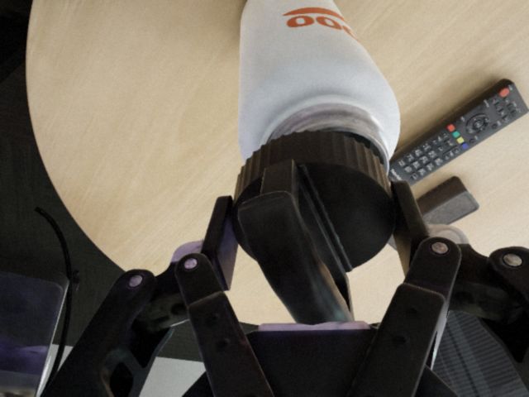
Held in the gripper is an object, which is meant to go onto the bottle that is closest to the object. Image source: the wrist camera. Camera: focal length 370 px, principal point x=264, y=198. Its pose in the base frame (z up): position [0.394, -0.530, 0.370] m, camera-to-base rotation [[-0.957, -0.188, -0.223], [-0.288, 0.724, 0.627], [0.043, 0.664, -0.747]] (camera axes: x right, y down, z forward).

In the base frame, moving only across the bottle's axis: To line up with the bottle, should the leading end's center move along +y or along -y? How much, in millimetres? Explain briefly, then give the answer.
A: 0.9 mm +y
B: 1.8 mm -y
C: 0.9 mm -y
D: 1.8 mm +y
Move right ≈ 10.5 mm, along [-0.84, -0.54, 0.00]
Move to the far side ≈ 4.6 mm, along [-0.54, 0.84, 0.00]
y: 10.5 × -0.54 + 4.6 × 0.84 = -1.8 mm
=> B
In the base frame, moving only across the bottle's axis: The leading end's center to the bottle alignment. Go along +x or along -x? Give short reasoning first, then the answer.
Move right ≈ 10.5 mm, along [-0.84, -0.54, 0.00]
Move to the far side ≈ 4.6 mm, along [-0.54, 0.84, 0.00]
x: 10.5 × -0.84 + 4.6 × -0.54 = -11.3 mm
=> -x
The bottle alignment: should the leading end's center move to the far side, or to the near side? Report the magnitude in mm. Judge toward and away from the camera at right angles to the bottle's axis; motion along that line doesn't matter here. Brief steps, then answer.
Leading end at x=310, y=194, bottle at x=329, y=178
Gap along the axis ≈ 13.0 mm
Pushed straight on, it lands at x=306, y=176
Its miss has a component of 7.2 px to the near side
Scale that way ≈ 1.58 px/mm
Offset = 7.2 / 1.58 = 4.6 mm
=> Far side, 4.6 mm
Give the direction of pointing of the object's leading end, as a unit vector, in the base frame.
[-0.10, -0.04, -0.99]
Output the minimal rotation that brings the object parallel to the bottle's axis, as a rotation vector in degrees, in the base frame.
[2, -6, 0]
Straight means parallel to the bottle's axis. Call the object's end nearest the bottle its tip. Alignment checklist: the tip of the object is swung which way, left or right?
right
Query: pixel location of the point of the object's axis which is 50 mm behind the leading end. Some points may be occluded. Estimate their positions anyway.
x=314, y=286
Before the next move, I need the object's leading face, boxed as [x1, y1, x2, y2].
[236, 129, 387, 243]
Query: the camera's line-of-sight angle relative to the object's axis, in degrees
42°
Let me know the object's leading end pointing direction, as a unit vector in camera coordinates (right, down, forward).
[0.06, -0.67, 0.74]
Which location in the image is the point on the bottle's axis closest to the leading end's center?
x=334, y=196
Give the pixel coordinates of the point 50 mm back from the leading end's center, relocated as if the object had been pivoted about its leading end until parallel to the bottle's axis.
x=329, y=286
